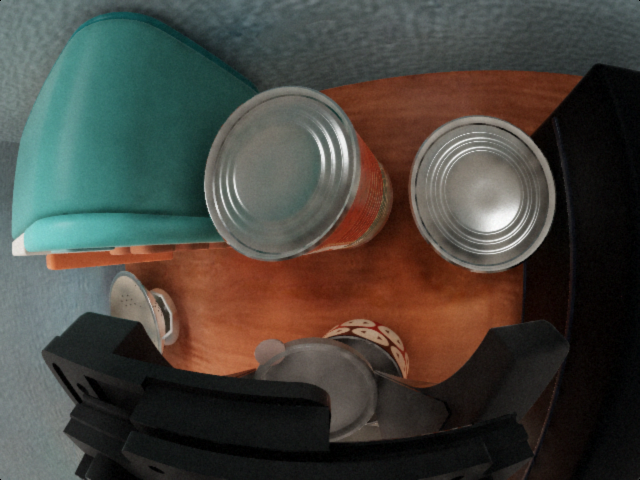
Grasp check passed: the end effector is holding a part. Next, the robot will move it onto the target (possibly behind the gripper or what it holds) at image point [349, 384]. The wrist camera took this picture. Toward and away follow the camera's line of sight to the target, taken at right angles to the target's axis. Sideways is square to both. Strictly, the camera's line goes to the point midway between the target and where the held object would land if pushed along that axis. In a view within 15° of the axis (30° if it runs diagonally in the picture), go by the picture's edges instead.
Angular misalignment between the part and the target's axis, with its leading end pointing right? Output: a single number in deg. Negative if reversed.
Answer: -20

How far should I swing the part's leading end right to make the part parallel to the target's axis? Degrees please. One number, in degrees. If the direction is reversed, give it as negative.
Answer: 20
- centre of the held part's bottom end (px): (314, 390)
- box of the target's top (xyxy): [299, 335, 403, 426]
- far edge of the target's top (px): (325, 416)
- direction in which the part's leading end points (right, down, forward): [0.01, -0.05, 1.00]
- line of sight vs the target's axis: 35 degrees
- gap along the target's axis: 16 mm
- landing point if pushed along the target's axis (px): (325, 378)
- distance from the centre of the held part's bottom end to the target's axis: 15 mm
